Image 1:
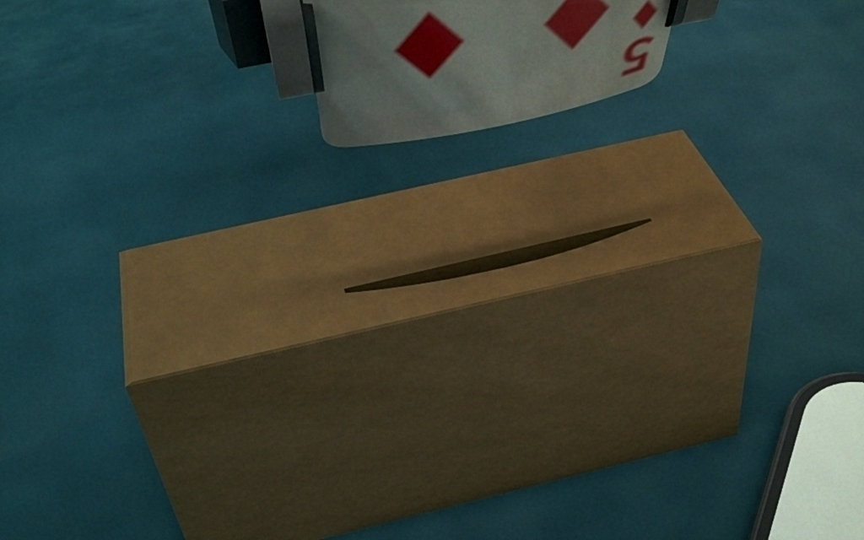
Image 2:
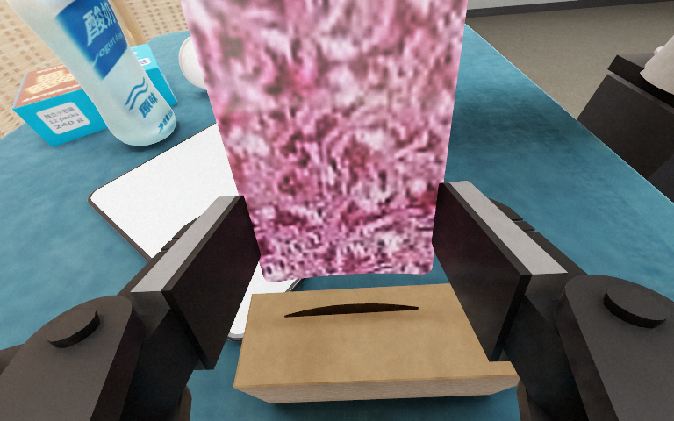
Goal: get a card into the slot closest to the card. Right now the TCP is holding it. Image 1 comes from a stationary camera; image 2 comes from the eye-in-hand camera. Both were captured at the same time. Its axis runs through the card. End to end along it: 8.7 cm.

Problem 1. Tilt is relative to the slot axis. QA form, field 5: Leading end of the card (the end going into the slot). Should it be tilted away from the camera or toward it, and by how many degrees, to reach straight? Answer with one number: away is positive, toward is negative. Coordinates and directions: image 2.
18°
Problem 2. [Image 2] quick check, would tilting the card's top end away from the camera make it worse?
yes
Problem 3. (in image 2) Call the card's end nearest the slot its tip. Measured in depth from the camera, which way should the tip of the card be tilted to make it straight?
Away from the camera
